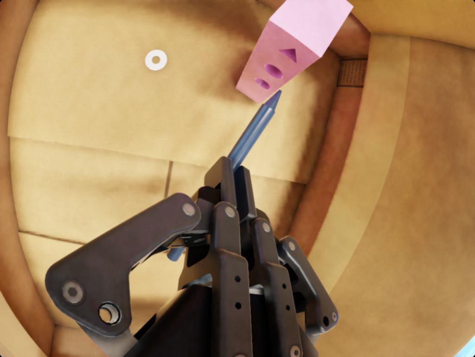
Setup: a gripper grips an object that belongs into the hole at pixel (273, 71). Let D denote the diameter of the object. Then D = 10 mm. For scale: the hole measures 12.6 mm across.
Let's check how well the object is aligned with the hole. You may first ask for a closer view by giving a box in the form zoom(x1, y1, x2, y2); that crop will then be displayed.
zoom(230, 20, 350, 140)
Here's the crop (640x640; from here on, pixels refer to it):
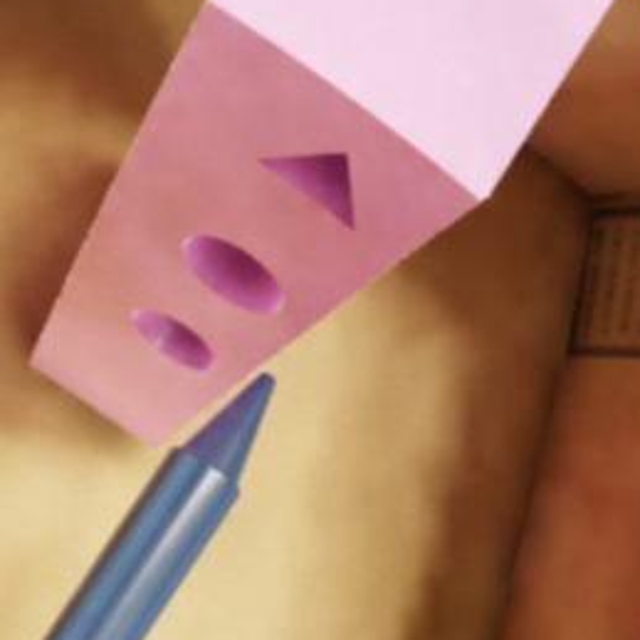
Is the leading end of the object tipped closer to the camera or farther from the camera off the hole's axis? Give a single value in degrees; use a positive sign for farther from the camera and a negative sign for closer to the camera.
-6
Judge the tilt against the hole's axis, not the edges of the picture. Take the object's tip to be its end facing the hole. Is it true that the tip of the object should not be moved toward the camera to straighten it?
Yes
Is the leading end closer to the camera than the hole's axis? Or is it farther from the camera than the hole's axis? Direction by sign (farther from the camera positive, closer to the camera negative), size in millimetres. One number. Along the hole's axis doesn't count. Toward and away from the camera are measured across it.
12.0
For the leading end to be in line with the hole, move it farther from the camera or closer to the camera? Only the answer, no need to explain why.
closer
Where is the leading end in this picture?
[269, 375]
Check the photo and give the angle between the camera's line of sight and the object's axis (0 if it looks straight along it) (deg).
72°
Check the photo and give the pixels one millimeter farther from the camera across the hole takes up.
4.0
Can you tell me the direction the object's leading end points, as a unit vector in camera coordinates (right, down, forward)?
[0.55, -0.82, -0.17]
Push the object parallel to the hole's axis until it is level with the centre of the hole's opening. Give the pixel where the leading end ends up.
[280, 360]
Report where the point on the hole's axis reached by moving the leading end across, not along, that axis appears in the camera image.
[221, 290]
